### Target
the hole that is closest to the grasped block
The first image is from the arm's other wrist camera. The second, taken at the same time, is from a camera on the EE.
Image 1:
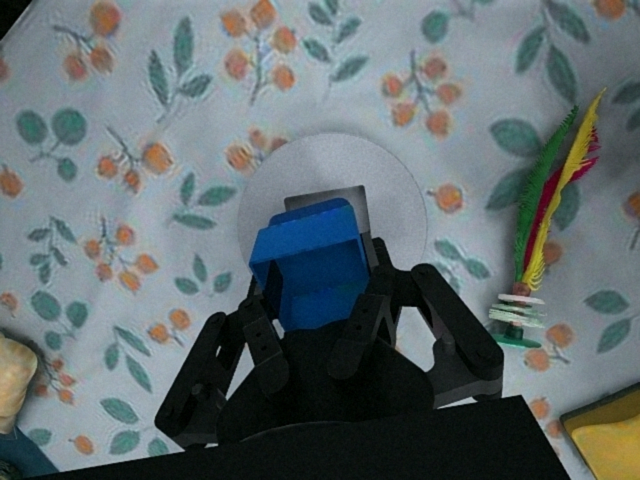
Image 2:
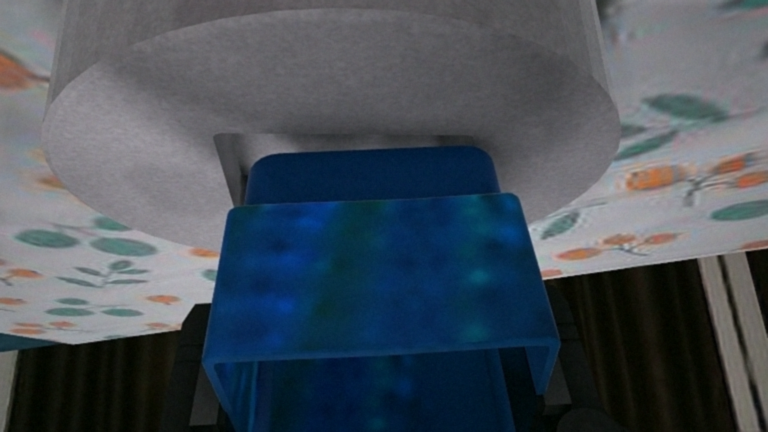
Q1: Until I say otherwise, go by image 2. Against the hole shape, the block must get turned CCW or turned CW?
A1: CW

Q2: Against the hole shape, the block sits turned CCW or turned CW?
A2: CCW

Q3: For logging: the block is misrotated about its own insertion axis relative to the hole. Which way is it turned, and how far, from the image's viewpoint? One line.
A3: counterclockwise 6 degrees

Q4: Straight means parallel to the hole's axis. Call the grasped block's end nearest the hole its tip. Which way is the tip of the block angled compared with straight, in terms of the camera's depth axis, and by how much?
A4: Away from the camera, 23°

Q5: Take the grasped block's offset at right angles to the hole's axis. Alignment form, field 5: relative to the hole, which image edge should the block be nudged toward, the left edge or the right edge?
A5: Left edge

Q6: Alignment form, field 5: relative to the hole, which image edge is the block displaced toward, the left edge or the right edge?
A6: Right edge

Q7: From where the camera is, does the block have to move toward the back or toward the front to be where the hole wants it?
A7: back

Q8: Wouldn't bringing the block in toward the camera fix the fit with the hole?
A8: No
